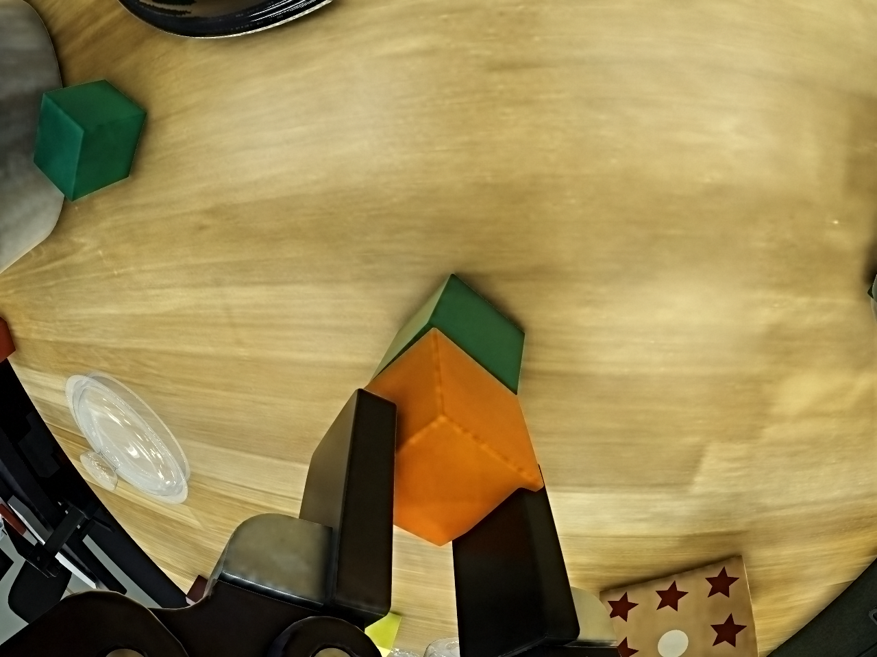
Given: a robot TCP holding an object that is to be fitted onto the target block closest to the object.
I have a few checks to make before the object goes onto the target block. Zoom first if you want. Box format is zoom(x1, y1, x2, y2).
zoom(310, 250, 670, 610)
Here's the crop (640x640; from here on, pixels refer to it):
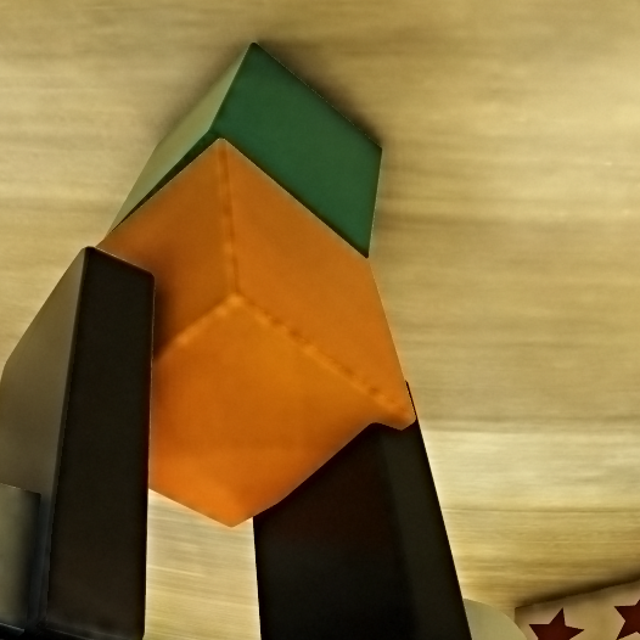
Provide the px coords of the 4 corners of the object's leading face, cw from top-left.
(67, 268), (220, 133), (371, 260), (220, 369)
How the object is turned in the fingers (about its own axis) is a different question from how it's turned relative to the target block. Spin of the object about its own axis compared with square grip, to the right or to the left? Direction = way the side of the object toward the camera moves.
Right
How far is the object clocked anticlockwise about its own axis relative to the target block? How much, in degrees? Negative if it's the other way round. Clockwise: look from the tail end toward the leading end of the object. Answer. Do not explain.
-8
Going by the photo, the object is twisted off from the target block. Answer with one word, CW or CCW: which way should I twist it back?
CCW
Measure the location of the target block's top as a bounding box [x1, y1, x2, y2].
[97, 129, 372, 351]
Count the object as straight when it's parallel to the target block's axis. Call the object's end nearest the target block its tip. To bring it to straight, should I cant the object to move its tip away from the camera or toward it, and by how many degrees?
Tip toward the camera, 5°
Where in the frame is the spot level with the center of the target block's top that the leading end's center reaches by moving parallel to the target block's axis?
(230, 239)
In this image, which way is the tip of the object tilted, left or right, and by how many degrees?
Left, 16 degrees
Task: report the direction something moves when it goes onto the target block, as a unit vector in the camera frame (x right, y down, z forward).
[0.23, -0.52, 0.82]
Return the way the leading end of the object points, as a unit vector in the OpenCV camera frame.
[-0.06, -0.52, 0.85]
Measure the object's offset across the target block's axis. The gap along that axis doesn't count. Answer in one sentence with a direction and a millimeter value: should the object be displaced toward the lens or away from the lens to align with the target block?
It should be displaced 2.2 mm away from the lens.
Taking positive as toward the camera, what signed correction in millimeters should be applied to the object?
-2.2 mm
